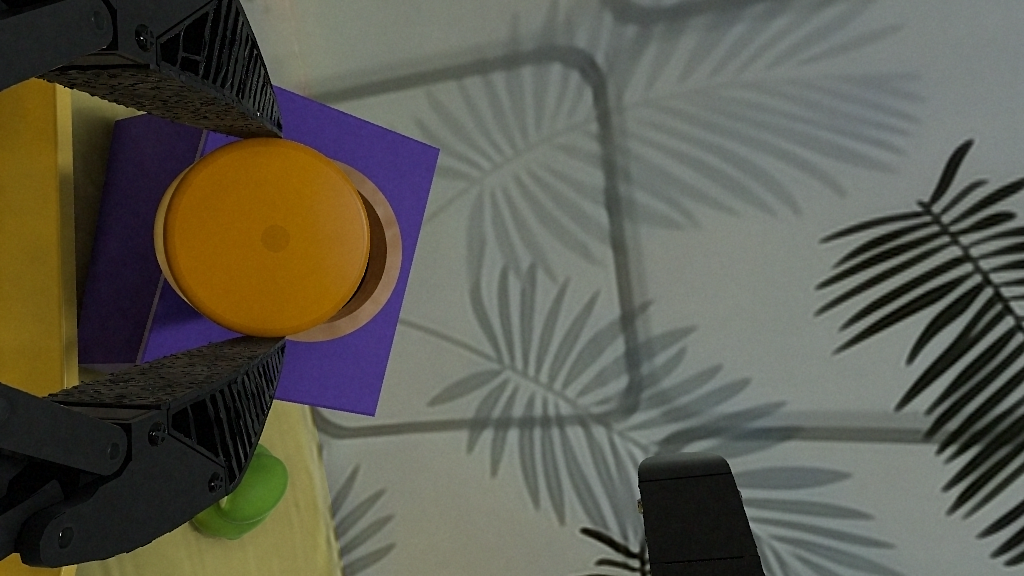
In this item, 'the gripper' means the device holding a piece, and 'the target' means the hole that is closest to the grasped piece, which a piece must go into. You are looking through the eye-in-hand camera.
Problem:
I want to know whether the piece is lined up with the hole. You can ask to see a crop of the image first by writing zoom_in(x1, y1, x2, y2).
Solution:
zoom_in(0, 0, 570, 570)
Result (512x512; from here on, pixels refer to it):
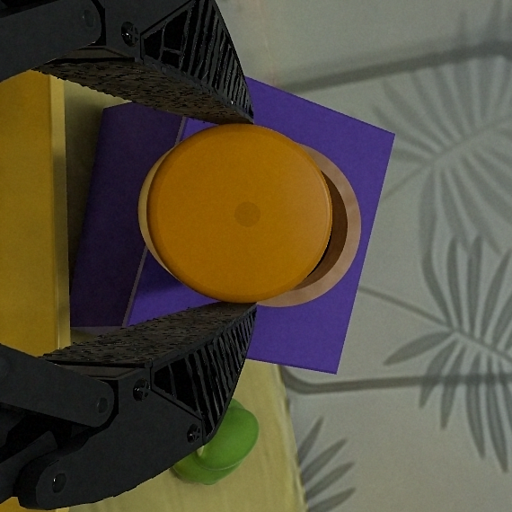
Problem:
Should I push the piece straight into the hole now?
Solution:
Not yet. Tilt the piece's rear end 2° left and 4° toward the top of the picture, pivoting on its leading end. Move the piece 26.1 mm right and 1.3 mm toward the bottom of the picture. Then guide it straight in.
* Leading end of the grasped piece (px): (224, 213)
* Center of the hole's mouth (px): (281, 223)
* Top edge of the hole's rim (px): (281, 154)
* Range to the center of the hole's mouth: 26.4 cm
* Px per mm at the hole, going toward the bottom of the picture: 2.4
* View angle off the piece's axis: 10°
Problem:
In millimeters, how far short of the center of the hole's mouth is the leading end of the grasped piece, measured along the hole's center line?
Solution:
Can't tell exactly when looking along the axis: roughly 23 to 50 mm. A side view would help.
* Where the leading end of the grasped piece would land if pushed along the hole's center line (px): (213, 217)
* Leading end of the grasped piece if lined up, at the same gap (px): (298, 219)
